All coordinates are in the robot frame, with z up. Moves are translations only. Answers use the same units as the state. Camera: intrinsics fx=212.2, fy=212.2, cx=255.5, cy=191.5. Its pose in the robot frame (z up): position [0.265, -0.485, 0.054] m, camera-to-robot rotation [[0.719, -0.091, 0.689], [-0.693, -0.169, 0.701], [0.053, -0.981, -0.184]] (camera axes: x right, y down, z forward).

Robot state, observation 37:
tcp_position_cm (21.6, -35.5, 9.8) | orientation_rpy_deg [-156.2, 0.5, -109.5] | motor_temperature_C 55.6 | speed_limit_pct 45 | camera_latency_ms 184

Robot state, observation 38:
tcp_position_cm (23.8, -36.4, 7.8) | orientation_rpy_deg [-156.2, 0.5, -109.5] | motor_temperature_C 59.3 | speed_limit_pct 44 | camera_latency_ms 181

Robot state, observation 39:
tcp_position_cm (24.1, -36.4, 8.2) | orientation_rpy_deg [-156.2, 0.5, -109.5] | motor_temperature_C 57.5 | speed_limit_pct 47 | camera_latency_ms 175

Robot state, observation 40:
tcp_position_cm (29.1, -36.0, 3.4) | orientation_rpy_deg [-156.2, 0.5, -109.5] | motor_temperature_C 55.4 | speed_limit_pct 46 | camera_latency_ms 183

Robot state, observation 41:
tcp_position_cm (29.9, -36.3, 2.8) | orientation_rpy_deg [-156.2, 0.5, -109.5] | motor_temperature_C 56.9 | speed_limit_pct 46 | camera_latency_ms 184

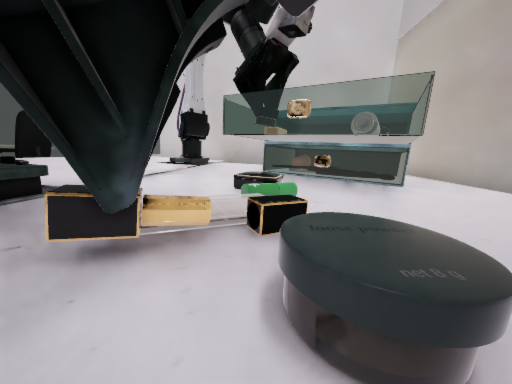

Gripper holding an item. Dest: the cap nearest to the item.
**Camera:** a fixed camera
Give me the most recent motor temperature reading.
56.9 C
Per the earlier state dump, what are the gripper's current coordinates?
(29.9, -36.3, 2.8)
